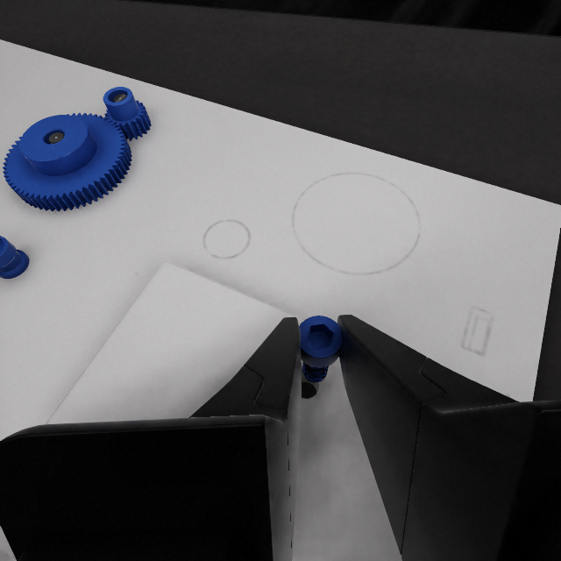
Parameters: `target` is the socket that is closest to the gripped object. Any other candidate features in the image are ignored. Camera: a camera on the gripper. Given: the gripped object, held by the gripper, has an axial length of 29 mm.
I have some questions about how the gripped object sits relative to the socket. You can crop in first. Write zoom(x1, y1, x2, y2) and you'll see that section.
zoom(270, 310, 370, 410)
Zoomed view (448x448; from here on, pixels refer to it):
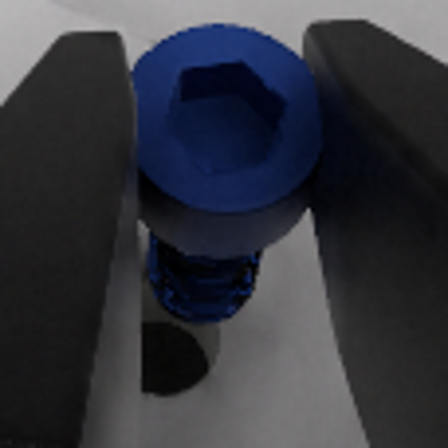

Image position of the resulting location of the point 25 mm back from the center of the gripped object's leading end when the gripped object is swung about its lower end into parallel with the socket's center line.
(218, 164)

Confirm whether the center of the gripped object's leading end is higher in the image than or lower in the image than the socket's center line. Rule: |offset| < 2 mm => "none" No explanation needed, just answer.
higher

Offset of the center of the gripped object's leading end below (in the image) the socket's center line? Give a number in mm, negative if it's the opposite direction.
-4

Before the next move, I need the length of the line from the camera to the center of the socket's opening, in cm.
13.7 cm

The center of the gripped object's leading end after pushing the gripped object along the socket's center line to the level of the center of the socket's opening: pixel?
(197, 289)

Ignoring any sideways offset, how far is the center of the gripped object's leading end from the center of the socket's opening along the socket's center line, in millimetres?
Hard to tell when looking along the axis: probably 1 to 16 mm. A look from the side would settle it.

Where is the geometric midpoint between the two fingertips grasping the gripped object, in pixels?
(193, 102)

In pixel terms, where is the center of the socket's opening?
(161, 335)

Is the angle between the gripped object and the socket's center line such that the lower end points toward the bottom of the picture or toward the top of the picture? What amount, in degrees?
down, 4 deg

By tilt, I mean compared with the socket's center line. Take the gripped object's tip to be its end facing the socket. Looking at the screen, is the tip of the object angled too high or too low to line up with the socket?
Too low

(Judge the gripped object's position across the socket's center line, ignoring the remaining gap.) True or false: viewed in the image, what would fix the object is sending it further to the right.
False

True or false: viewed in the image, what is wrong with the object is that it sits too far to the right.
True

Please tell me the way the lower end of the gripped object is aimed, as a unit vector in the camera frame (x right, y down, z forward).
[0.03, 0.55, 0.84]

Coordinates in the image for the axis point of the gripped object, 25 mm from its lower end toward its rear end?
(220, 136)
